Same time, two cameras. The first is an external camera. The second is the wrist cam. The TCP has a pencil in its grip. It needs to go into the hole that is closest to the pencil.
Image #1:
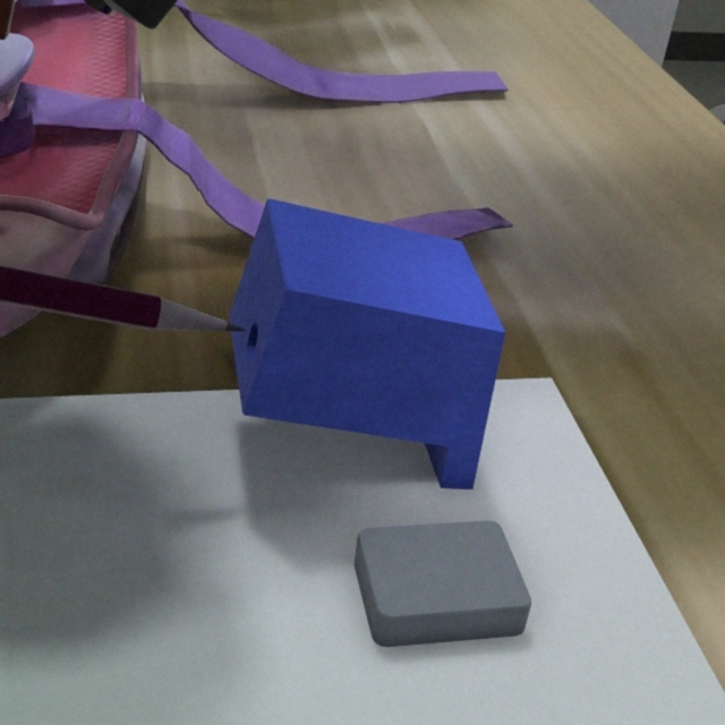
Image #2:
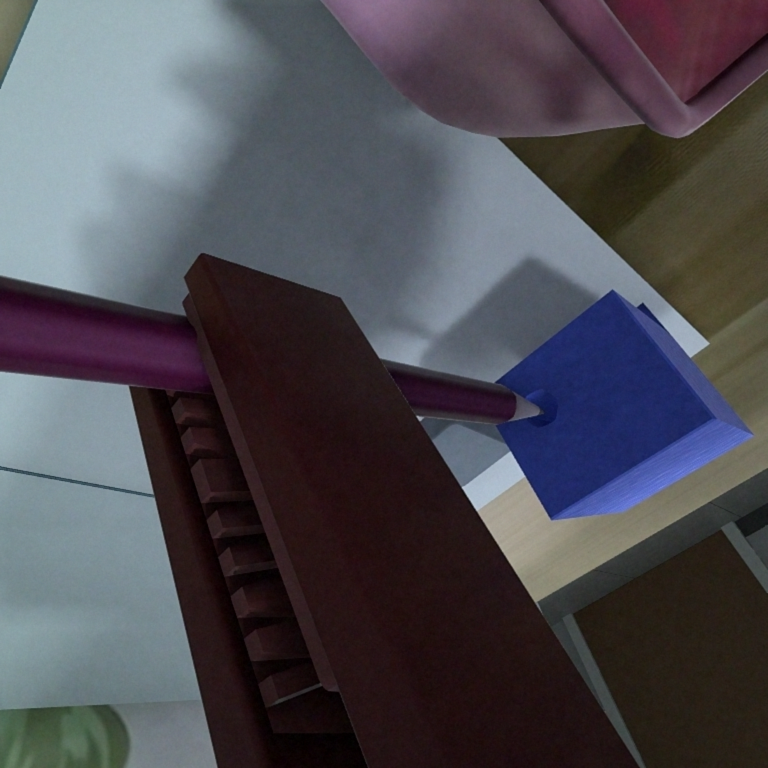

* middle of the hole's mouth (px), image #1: [252, 340]
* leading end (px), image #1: [243, 329]
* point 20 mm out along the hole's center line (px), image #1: [170, 326]
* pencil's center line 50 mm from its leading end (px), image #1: [28, 289]
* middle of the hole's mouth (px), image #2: [540, 408]
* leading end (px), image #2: [543, 411]
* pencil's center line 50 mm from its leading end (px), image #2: [418, 391]
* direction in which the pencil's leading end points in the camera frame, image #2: [0.63, 0.11, 0.77]
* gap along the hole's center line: 2.6 mm
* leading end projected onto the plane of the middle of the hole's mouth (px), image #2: [547, 412]
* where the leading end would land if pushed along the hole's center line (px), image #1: [254, 331]

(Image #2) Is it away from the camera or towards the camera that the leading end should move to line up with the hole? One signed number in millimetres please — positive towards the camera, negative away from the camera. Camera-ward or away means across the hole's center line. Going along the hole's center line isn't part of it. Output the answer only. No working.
-2.2

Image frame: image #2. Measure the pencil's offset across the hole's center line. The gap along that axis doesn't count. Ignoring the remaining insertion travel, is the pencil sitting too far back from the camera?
No.

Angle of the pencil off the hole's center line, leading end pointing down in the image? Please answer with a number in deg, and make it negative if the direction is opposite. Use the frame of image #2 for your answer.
-1

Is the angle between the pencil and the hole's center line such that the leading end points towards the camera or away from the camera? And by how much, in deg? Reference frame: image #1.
away, 1°

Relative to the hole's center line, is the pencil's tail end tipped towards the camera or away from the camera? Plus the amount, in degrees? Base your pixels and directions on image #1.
towards, 1°
